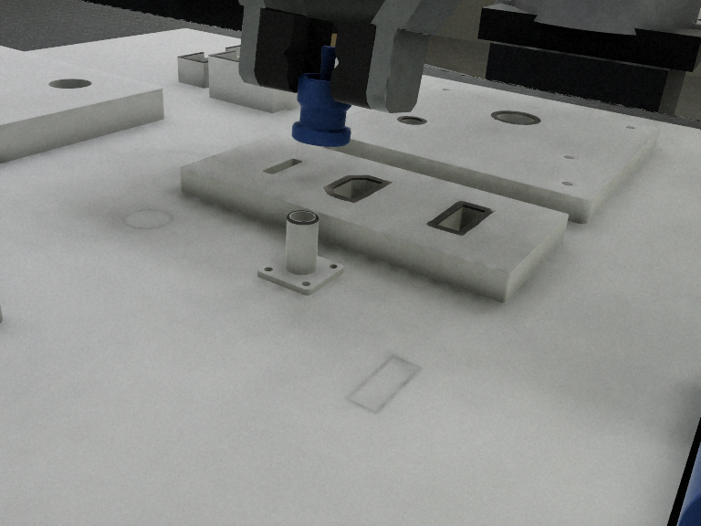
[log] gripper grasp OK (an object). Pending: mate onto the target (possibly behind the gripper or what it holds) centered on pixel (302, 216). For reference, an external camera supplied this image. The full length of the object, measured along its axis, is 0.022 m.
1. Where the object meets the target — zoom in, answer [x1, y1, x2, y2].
[200, 0, 450, 250]
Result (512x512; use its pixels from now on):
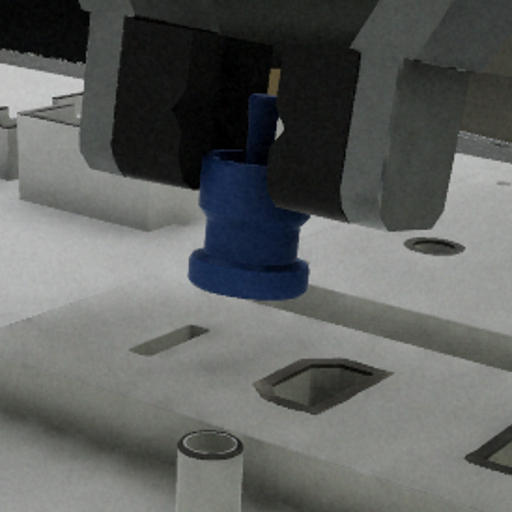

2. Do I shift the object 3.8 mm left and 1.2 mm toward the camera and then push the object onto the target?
No. Swing the object's rear end 3° left and 5° toward the camera, pivoting on its leading end. Then make that move, and slide it straight on.

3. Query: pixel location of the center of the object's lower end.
(247,286)

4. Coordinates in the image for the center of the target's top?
(210,442)

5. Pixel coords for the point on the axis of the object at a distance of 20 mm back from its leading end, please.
(263,115)

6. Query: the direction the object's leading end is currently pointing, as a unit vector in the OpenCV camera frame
[-0.11, 0.92, 0.37]

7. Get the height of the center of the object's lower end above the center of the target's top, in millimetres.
20.2 mm

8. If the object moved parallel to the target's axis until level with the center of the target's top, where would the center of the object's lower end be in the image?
(240,440)

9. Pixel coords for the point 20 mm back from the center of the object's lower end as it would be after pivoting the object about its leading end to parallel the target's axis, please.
(254,117)
